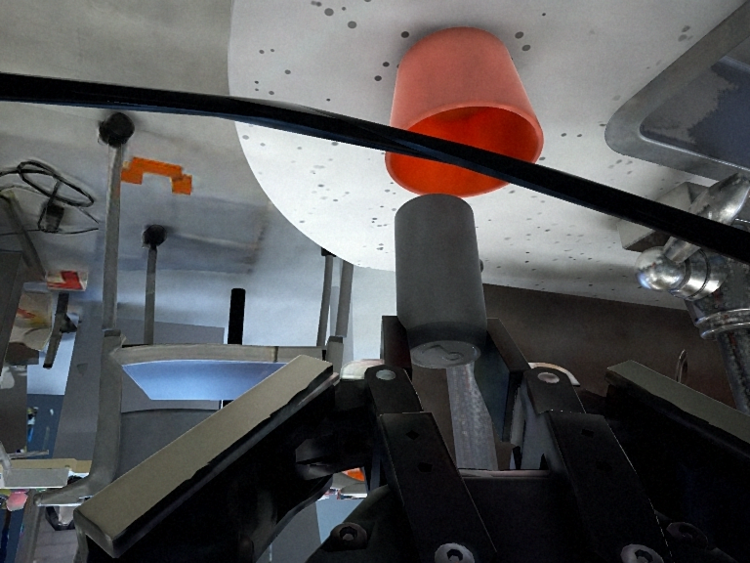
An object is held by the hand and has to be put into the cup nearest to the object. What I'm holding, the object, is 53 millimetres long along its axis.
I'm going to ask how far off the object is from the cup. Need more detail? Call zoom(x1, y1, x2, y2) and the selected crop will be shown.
zoom(180, 0, 640, 460)
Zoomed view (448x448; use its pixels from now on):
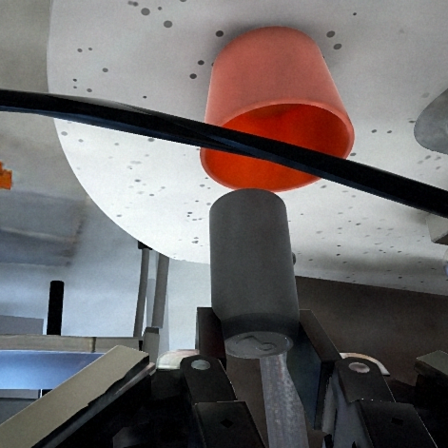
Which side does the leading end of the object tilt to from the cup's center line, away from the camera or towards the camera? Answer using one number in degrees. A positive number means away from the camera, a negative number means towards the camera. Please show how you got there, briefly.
Leading end at [247, 209]
50 mm back along its center line: [256, 336]
If it were straight, that would be at [259, 343]
The difference has a component of 5.8 px towards the camera
At about 0.83 px/mm, that's 5.8 / 0.83 = 7.0 mm
Its rear end leans asin(7.0 / 50) = 8° that way, so its leading end points away from the camera
So: 8
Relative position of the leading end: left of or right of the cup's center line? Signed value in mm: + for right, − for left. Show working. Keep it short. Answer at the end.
Leading end at [247, 209], cup at [275, 153]
Gap along the axis ≈ 22.4 mm
Pushed straight in, it lands at [242, 158]
Its miss has a component of 33.7 px left
Scale that way ≈ 2.67 px/mm
Offset = 33.7 / 2.67 = 12.6 mm
So: -12.6
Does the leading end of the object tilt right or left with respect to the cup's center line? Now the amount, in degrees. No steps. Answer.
0°
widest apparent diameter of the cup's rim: 146 px
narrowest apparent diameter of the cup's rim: 85 px
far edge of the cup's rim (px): [277, 190]
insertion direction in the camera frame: [-0.03, -0.92, 0.39]
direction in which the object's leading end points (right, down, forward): [0.00, -0.86, 0.51]
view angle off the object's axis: 52°
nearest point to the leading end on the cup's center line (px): [282, 205]
